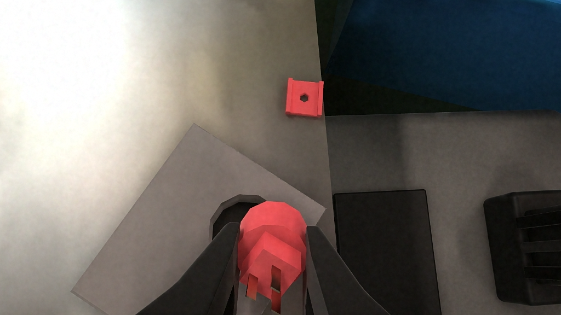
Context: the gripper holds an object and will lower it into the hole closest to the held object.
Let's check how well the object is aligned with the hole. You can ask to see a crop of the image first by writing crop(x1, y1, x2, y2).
crop(140, 75, 380, 315)
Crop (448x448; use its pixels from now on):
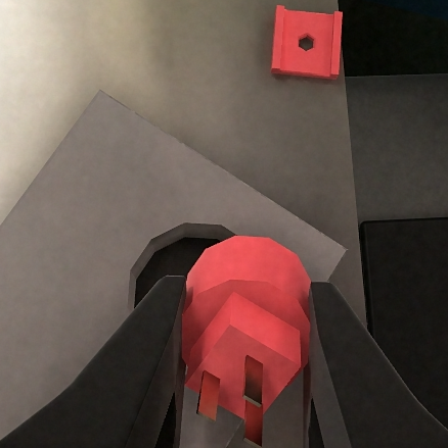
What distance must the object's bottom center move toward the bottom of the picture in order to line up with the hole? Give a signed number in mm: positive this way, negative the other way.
-0.4
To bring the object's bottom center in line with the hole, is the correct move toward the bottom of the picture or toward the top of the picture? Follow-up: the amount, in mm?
0.4 mm up
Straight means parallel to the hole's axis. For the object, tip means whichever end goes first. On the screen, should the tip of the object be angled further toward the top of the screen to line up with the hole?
No
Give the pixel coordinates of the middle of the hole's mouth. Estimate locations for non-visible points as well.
(198, 292)
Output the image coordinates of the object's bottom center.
(249, 289)
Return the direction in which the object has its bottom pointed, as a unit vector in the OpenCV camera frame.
[0.02, -0.33, 0.95]
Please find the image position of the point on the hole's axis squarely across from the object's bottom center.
(200, 285)
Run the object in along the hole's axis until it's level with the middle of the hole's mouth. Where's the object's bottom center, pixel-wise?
(242, 295)
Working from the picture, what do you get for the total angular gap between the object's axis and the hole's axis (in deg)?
32
